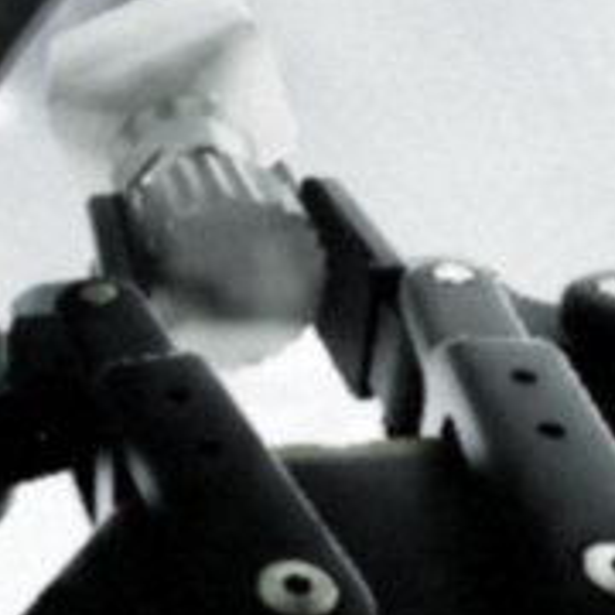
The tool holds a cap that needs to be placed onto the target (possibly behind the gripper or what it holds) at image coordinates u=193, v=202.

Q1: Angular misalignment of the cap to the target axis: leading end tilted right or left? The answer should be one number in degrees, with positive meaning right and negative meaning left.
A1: -4

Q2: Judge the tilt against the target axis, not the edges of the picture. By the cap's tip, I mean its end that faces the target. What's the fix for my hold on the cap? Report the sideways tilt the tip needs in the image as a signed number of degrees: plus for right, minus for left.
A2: 4°

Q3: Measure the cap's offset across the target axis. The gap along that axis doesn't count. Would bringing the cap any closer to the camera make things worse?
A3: Yes
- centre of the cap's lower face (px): (207, 240)
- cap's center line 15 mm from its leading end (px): (225, 279)
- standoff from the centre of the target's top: 26.8 mm
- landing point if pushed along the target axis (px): (190, 182)
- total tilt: 4°
